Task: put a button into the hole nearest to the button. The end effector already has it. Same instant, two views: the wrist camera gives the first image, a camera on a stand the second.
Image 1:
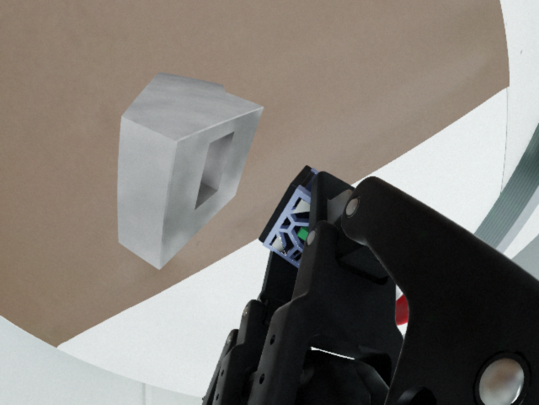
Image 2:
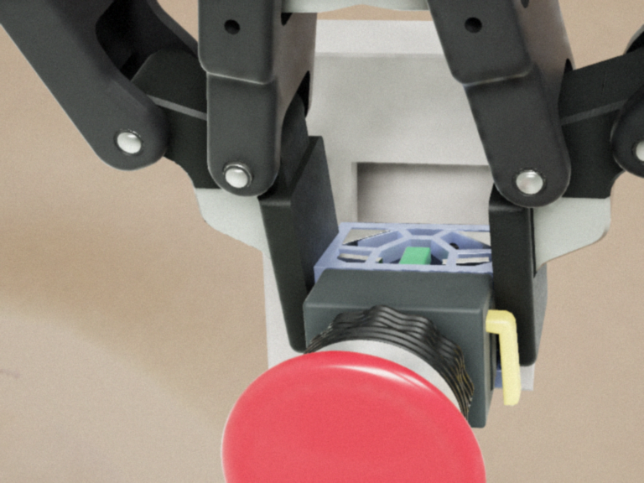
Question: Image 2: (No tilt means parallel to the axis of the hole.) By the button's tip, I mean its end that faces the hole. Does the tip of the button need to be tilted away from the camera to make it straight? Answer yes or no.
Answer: no

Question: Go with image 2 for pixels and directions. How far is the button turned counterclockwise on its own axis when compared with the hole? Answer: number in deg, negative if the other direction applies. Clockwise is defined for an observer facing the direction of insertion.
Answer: +4

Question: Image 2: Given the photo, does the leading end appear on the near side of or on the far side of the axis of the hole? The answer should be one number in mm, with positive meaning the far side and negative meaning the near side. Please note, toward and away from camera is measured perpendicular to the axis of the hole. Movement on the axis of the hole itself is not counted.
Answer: -4

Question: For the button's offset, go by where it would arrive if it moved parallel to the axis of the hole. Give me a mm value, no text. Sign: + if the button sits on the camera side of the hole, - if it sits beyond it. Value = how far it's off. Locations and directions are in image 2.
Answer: 4
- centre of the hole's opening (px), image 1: [214, 170]
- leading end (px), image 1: [281, 202]
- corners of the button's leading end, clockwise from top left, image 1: [306, 163], [275, 217], [257, 240], [290, 182]
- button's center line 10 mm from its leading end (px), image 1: [300, 214]
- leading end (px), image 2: [431, 272]
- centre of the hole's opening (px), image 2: [429, 212]
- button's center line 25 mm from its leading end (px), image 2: [410, 326]
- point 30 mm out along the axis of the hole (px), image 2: [422, 271]
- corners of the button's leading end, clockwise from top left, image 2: [344, 220], [518, 223], [519, 323], [351, 316]
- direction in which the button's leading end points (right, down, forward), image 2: [0.24, -0.38, 0.89]
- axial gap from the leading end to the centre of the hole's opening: 37 mm
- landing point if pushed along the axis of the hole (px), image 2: [439, 199]
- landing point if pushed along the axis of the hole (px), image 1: [211, 168]
